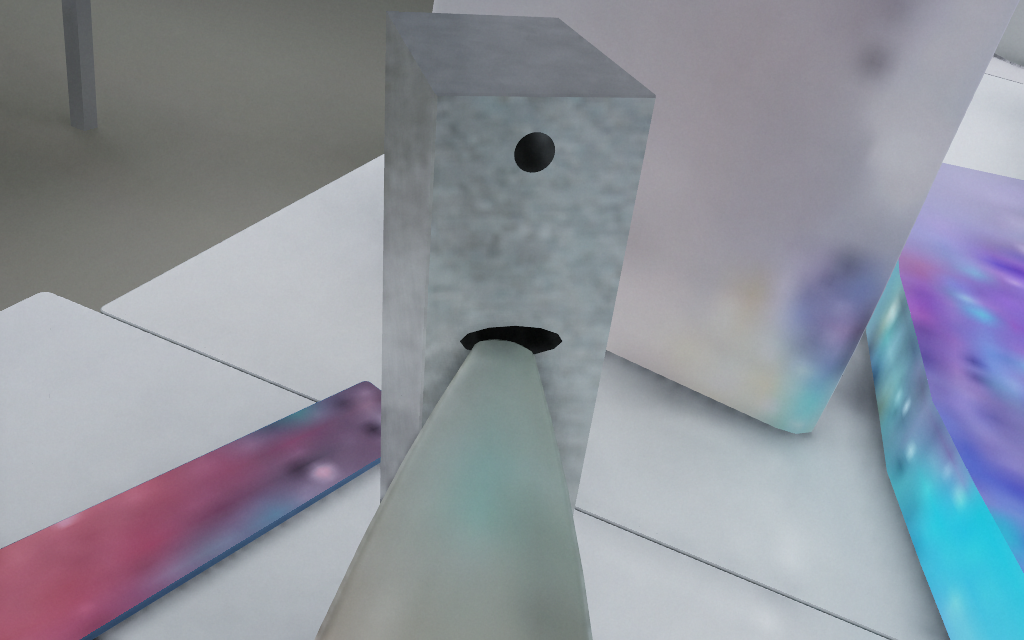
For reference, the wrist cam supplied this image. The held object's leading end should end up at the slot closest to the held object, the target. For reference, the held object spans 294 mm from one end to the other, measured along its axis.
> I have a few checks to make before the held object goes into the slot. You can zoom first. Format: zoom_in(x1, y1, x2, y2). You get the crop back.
zoom_in(310, 60, 830, 580)
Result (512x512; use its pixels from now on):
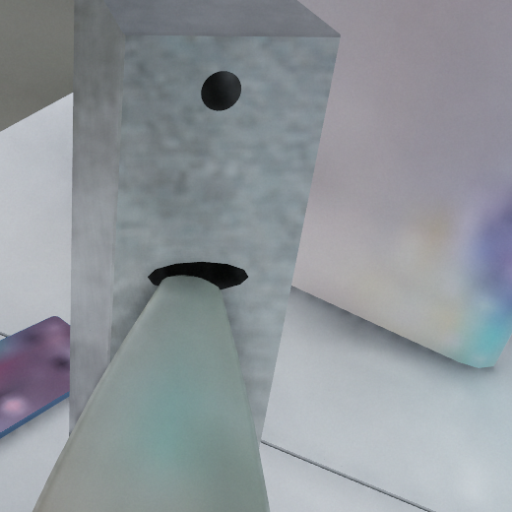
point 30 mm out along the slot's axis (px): (284, 458)
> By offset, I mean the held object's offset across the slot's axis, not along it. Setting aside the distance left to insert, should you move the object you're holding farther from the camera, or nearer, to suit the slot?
Farther
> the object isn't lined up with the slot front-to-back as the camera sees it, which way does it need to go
back, away from the camera
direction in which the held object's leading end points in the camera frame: [0.08, -0.51, 0.85]
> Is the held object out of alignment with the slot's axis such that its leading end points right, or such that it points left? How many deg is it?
right, 17°
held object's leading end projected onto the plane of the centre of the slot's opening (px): (184, 263)
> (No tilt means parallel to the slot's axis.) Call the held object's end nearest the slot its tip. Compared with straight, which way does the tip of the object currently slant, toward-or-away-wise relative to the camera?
Away from the camera
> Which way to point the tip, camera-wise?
Toward the camera.
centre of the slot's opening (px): (199, 276)
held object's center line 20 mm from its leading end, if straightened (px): (245, 397)
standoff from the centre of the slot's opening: 4 mm
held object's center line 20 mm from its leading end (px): (175, 392)
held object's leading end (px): (192, 280)
